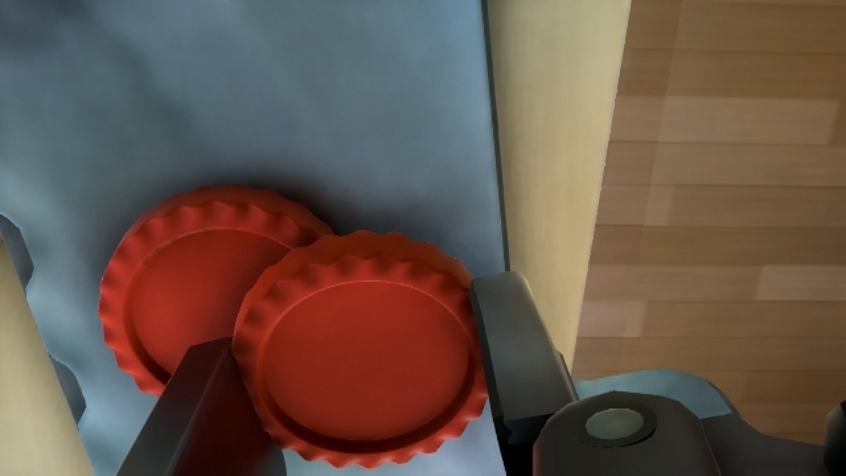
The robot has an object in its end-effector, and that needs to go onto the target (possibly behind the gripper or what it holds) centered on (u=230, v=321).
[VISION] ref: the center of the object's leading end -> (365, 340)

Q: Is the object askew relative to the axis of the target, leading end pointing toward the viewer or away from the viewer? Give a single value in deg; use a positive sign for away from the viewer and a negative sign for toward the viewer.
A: -4

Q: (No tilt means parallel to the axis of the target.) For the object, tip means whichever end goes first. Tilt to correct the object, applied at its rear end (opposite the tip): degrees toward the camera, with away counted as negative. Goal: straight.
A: 4°

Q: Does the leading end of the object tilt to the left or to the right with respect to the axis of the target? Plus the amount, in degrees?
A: Left, 2 degrees

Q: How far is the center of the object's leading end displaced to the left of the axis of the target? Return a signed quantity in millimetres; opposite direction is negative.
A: -16.9
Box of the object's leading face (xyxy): [234, 229, 492, 435]
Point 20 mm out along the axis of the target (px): (203, 424)
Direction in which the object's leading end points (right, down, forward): [-0.09, -0.50, 0.86]
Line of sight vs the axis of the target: 33 degrees
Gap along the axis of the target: 2.3 mm
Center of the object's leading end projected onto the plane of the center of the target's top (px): (365, 330)
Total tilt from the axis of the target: 4 degrees
